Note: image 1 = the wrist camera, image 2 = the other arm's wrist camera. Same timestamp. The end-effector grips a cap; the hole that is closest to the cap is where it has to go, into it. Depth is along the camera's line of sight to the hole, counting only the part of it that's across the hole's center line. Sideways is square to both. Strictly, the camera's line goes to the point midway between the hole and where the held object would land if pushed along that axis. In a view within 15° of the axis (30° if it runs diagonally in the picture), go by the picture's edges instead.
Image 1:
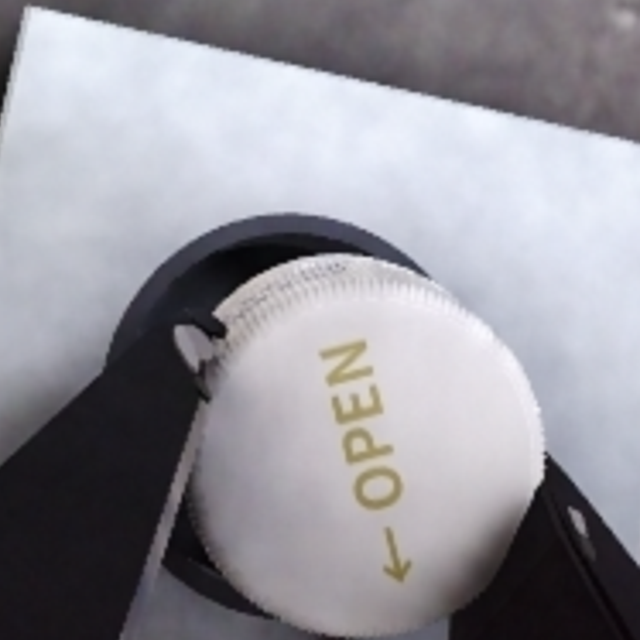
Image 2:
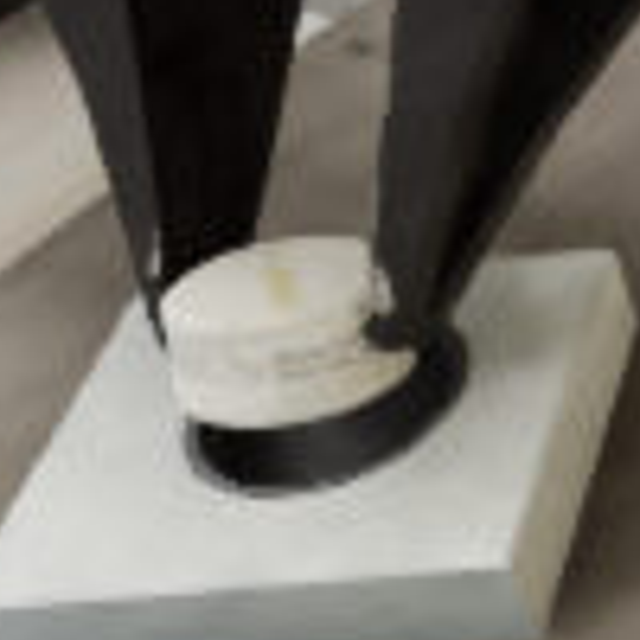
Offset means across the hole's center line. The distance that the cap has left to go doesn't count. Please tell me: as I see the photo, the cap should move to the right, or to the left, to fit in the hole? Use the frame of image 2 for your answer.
To the right
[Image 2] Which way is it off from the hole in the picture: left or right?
Left
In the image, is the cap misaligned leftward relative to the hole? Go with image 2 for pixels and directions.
Yes
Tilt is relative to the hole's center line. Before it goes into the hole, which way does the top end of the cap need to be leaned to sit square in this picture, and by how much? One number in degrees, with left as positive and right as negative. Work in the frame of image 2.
12°
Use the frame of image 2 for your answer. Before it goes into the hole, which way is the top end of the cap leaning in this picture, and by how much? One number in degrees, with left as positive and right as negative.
-12°
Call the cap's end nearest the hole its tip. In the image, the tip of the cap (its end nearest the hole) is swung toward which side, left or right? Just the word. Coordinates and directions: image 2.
left
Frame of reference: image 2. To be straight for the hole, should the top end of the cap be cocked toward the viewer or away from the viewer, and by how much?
Toward the viewer, 11°
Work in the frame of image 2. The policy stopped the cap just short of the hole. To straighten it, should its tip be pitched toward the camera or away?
Its tip should be pitched away from the camera.
